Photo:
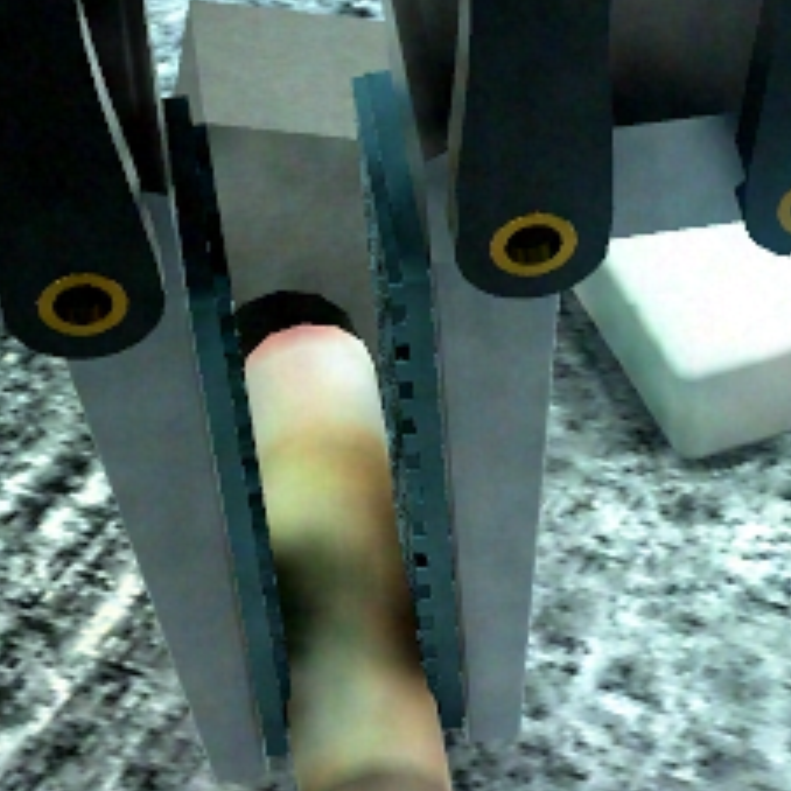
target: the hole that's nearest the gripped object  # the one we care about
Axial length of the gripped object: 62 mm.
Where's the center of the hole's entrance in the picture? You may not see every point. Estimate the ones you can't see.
(287, 348)

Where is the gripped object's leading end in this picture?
(306, 365)

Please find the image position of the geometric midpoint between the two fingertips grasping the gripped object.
(349, 630)

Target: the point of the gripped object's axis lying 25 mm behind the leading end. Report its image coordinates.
(336, 548)

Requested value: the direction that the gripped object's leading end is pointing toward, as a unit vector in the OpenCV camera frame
[-0.19, -0.71, 0.68]

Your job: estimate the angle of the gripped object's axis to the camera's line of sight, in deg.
42

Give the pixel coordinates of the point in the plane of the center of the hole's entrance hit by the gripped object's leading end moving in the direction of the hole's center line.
(302, 340)

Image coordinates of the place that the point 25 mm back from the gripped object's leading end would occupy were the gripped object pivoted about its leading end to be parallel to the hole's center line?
(332, 532)

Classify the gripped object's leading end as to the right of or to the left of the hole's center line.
Right

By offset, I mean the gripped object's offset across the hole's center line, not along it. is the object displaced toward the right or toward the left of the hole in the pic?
toward the right

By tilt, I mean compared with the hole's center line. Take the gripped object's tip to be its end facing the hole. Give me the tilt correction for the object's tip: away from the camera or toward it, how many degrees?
Away from the camera, 5°

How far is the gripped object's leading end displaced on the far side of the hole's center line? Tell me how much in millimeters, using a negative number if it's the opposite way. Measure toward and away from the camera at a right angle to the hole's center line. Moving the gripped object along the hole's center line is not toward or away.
-0.8

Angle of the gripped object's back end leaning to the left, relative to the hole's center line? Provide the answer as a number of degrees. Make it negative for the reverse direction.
0
